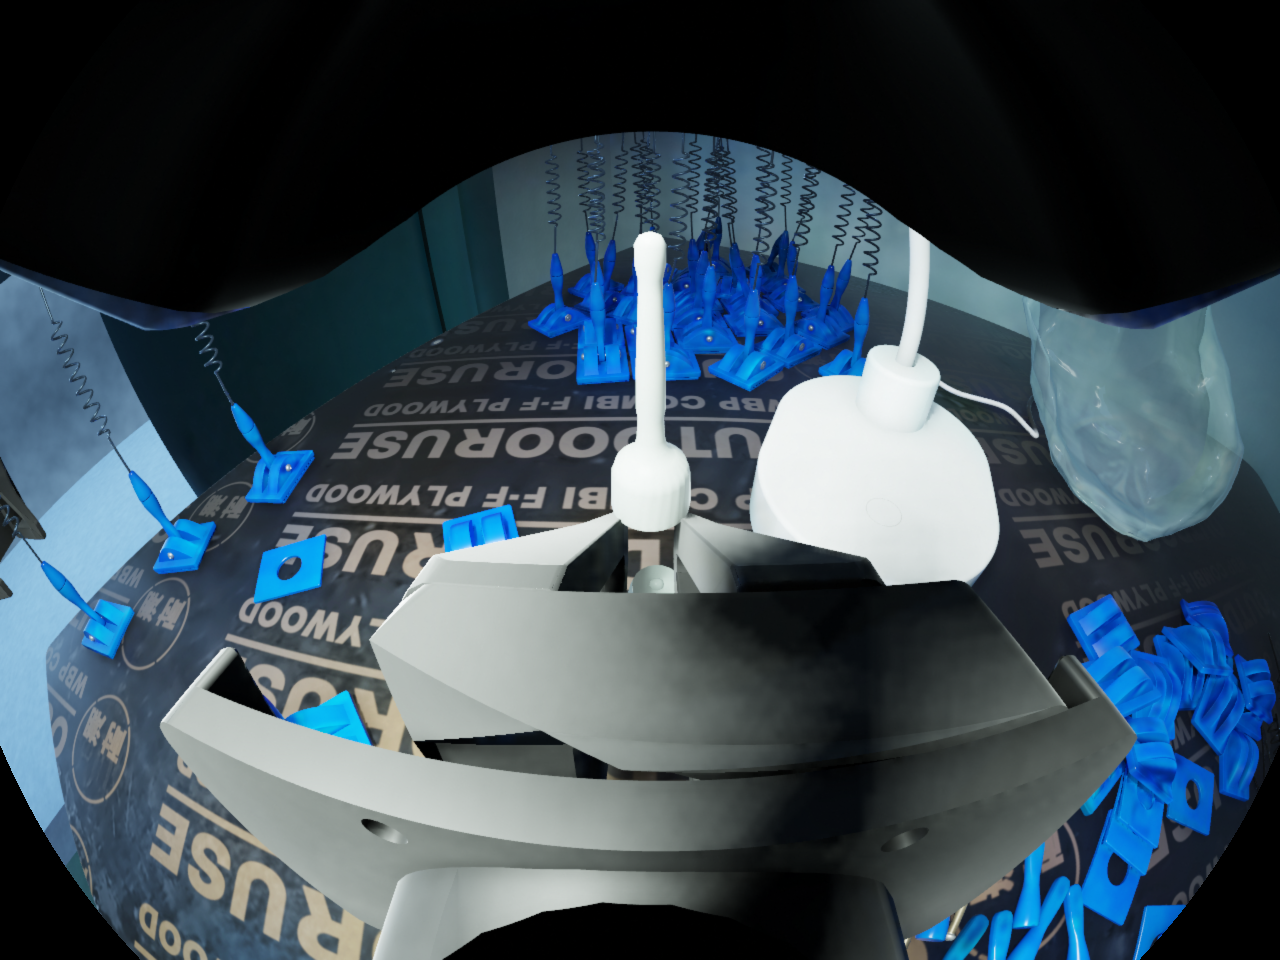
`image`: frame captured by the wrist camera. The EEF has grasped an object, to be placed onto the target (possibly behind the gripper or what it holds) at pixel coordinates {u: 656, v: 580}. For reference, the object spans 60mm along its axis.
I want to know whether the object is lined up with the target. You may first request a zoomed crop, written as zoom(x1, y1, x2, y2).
zoom(510, 370, 760, 620)
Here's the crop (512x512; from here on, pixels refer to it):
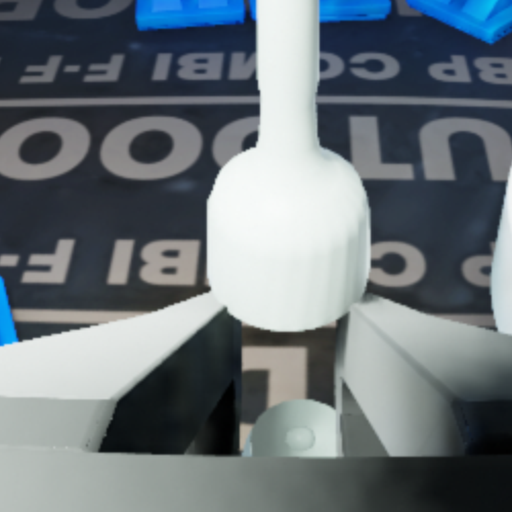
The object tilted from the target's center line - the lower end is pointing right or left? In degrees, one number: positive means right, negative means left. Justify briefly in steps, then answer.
Lower end at (288, 272)
30 mm back along its center line: (288, 43)
If it were straight, that would be at (287, 43)
The difference has a component of 0.8 px right
At about 10.8 px/mm, that's 0.8 / 10.8 = 0.1 mm
Its top leans asin(0.1 / 30) = 0° that way
=> 0
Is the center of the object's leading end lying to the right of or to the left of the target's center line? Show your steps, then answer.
Lower end at (288, 272), target at (300, 432)
Gap along the axis ≈ 28.0 mm
Pushed straight on, it lands at (288, 419)
Its miss has a component of 12.7 px left
Scale that way ≈ 7.54 px/mm
Offset = 12.7 / 7.54 = 1.7 mm
=> left
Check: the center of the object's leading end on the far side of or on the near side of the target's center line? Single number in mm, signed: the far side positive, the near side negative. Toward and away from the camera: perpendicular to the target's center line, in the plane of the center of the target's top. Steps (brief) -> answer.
Lower end at (288, 272), target at (300, 432)
Gap along the axis ≈ 28.0 mm
Pushed straight on, it lands at (288, 419)
Its miss has a component of 12.3 px to the far side
Scale that way ≈ 6.07 px/mm
Offset = 12.3 / 6.07 = 2.0 mm
=> 2.0
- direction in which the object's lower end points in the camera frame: [0.01, 0.74, 0.68]
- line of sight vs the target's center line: 35°
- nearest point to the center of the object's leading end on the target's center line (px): (303, 285)
